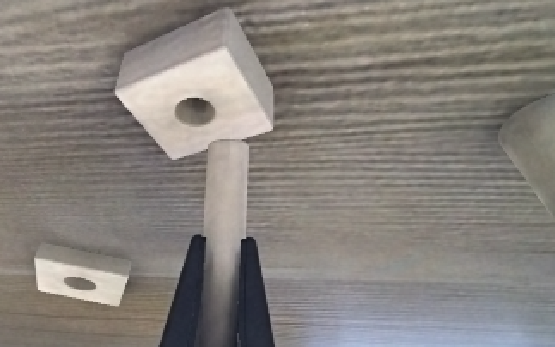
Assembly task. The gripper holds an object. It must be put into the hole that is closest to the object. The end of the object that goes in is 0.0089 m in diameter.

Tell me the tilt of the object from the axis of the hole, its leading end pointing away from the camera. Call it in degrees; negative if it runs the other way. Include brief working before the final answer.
If it were straight, the object would be seen about 49° from end-on
It's seen about 74° from end-on
Its tail end leans 74 - 49 = 25° away from the camera, so its leading end points toward the camera
Answer: -25
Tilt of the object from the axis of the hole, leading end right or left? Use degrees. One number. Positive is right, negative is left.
-3
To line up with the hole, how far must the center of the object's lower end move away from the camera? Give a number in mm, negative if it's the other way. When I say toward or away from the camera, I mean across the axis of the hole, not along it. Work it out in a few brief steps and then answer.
Leading end at (228, 143), hole at (194, 113)
Gap along the axis ≈ 13.7 mm
Pushed straight in, it lands at (231, 99)
Its miss has a component of 16.2 px toward the camera
Scale that way ≈ 3.02 px/mm
Offset = 16.2 / 3.02 = 5.4 mm
Answer: +5.4
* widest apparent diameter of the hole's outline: 40 px
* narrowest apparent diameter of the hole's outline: 28 px
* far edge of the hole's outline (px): (194, 127)
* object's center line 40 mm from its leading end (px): (221, 332)
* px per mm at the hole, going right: 4.1
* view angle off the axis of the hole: 45°
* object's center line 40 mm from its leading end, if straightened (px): (217, 320)
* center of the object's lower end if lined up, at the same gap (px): (189, 156)
